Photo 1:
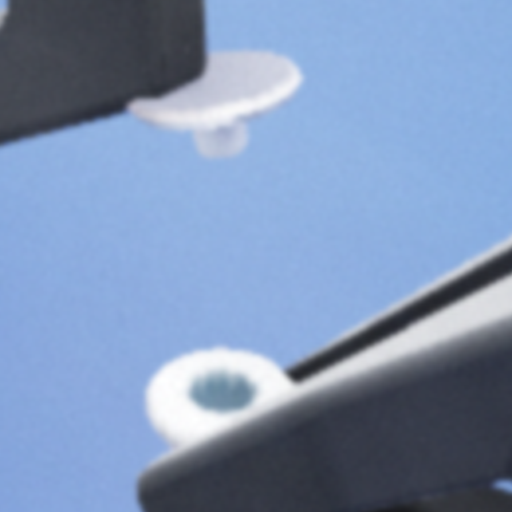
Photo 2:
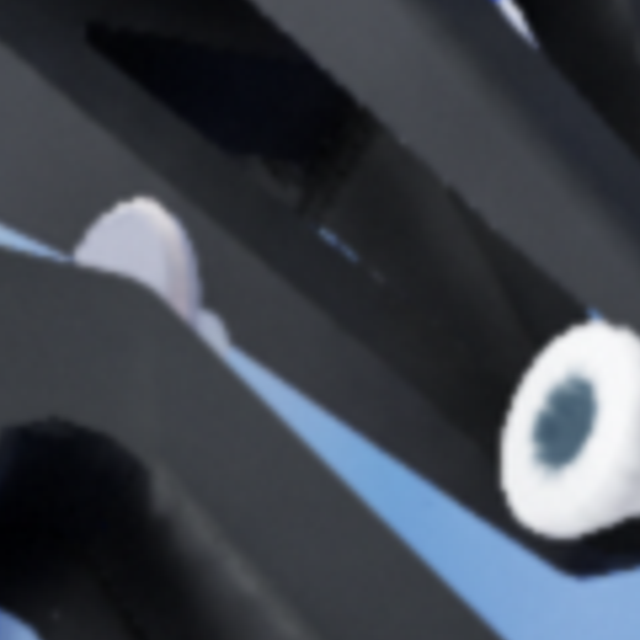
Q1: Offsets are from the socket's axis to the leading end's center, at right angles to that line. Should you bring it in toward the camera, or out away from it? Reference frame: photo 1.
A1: In toward the camera
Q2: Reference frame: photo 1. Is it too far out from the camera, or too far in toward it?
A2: Too far out from the camera, 2.6 mm.
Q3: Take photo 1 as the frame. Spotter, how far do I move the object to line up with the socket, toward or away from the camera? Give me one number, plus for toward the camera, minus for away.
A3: +2.6 mm
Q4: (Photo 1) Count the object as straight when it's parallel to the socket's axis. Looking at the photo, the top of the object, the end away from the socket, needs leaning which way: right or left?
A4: right
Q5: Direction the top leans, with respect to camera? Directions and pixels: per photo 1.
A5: Away from the camera.
